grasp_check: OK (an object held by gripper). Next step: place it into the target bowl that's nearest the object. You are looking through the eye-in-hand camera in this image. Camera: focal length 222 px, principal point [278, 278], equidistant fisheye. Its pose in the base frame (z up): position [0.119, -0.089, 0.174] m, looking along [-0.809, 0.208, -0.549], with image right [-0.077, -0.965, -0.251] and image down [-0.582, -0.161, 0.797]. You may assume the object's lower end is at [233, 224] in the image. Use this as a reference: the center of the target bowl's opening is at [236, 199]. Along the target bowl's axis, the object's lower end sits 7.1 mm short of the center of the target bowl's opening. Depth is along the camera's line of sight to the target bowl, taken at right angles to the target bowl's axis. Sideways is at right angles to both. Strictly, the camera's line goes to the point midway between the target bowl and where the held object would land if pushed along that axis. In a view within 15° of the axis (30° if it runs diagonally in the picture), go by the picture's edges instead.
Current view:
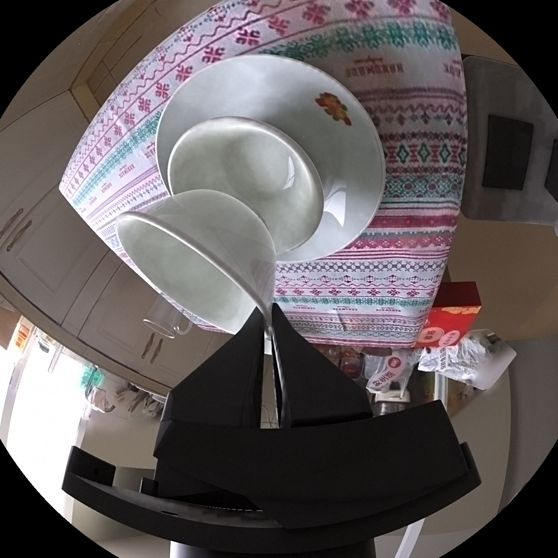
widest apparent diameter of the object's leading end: 79 px
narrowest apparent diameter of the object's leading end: 47 px
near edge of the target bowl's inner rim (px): [278, 137]
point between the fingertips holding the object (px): [267, 311]
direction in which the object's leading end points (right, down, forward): [0.41, -0.77, 0.49]
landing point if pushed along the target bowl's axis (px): [237, 218]
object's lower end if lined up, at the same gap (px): [232, 205]

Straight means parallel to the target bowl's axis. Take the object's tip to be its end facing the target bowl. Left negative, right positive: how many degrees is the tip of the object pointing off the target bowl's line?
7°

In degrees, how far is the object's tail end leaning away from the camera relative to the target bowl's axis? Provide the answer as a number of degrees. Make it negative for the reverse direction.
7

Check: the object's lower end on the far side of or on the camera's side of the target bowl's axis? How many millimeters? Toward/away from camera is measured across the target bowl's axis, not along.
14.6 mm to the far side

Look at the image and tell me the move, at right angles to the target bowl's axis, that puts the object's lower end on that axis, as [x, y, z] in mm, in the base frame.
[16.0, -3.0, 0.0]

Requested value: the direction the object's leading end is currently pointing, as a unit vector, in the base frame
[0.02, -0.17, -0.99]

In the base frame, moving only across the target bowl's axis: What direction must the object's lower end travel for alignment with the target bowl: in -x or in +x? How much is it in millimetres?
16.0 mm +x

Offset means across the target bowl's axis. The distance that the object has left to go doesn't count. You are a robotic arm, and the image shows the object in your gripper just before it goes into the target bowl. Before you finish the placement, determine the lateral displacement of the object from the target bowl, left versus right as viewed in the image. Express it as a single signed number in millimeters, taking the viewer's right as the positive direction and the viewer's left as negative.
+7.3 mm
